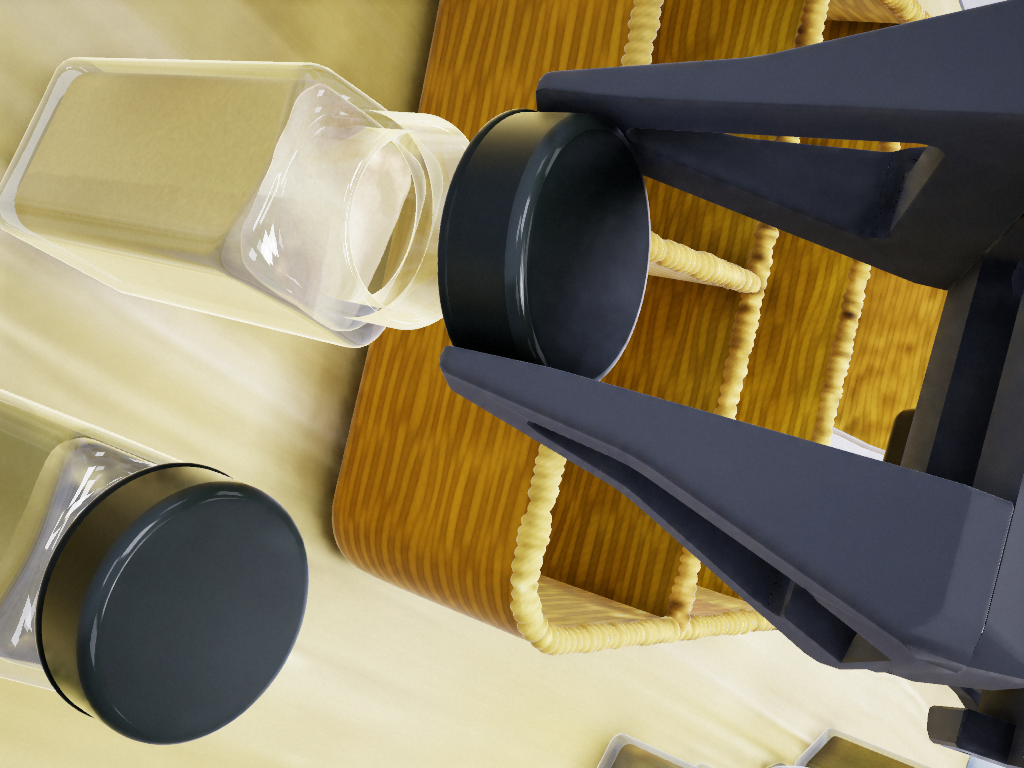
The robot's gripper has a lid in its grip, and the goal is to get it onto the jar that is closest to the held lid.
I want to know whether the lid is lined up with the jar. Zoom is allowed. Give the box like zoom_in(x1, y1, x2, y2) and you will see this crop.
zoom_in(180, 20, 660, 500)
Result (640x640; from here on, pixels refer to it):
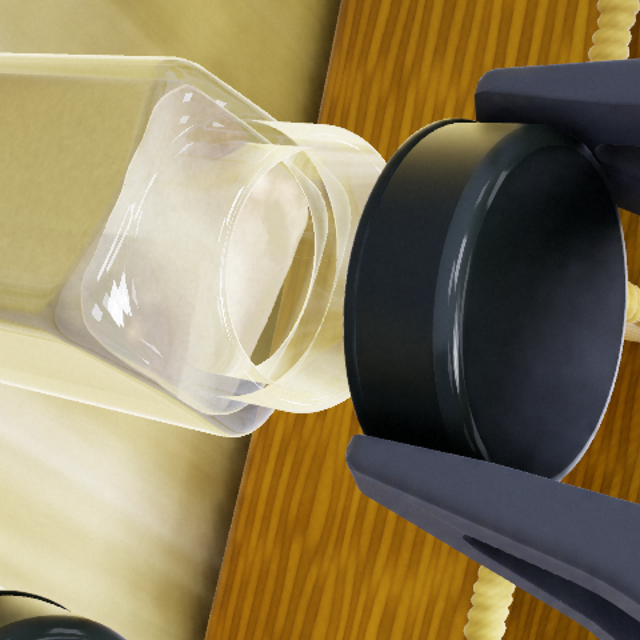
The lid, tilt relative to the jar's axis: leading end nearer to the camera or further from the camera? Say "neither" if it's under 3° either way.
nearer
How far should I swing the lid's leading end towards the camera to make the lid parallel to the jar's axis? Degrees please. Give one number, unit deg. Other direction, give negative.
-8
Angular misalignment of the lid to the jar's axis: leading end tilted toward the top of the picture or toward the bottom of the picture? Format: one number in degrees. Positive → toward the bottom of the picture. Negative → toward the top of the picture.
3
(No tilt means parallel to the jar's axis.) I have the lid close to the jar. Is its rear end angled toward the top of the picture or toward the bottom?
Top
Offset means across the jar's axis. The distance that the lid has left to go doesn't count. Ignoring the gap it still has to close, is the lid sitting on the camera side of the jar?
Yes
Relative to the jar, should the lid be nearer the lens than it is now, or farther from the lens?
Farther
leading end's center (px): (449, 307)
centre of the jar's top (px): (322, 273)
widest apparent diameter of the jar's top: 288 px
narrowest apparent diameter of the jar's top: 202 px
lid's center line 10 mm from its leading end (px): (522, 313)
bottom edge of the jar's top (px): (302, 415)
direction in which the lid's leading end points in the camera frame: [-0.84, -0.13, 0.52]
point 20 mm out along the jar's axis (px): (437, 290)
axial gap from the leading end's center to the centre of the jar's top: 26.8 mm
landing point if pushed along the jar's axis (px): (291, 282)
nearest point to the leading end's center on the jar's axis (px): (480, 296)
